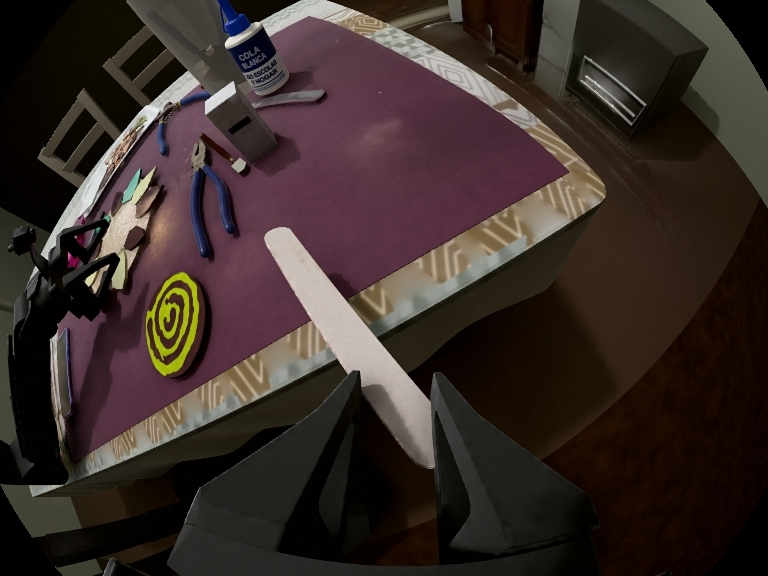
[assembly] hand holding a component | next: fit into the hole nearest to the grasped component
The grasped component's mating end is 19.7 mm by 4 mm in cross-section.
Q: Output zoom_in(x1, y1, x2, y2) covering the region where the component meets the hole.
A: zoom_in(120, 50, 410, 340)
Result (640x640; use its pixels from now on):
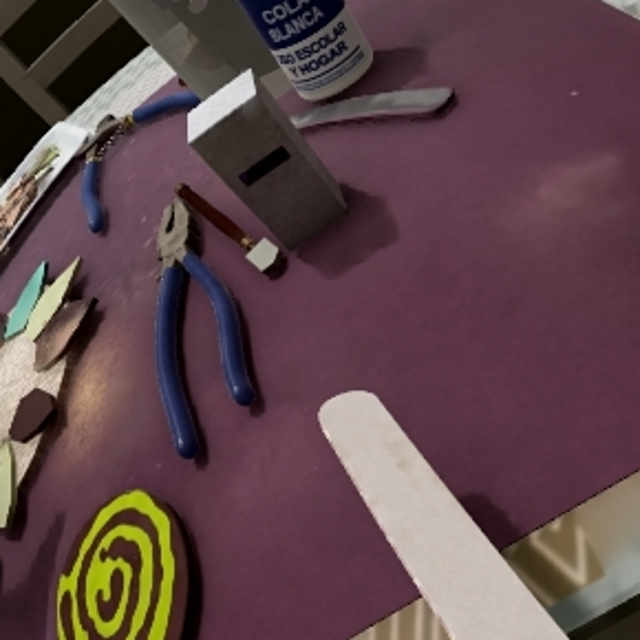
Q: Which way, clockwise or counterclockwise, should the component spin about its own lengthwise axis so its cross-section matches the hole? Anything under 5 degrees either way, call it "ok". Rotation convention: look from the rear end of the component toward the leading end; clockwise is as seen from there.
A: Counterclockwise
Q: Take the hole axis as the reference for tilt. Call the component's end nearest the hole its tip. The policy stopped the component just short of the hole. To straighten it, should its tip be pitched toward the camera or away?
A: Its tip should be pitched toward the camera.
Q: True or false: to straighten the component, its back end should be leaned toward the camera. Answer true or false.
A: false
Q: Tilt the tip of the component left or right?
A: Right
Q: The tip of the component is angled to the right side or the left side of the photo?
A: It is angled to the left side.
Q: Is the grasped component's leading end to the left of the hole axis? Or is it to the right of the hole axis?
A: Right
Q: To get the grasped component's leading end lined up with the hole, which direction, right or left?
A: Left
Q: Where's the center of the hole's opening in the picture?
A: x=264, y=166
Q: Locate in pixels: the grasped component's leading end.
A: x=340, y=399
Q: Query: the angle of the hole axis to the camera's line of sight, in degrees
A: 30.3 degrees
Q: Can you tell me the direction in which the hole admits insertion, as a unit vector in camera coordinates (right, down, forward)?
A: [-0.43, -0.83, 0.34]
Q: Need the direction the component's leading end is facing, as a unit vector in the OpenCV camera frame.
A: [-0.56, -0.58, 0.59]
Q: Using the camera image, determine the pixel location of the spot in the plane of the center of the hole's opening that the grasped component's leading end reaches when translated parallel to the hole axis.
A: x=275, y=165
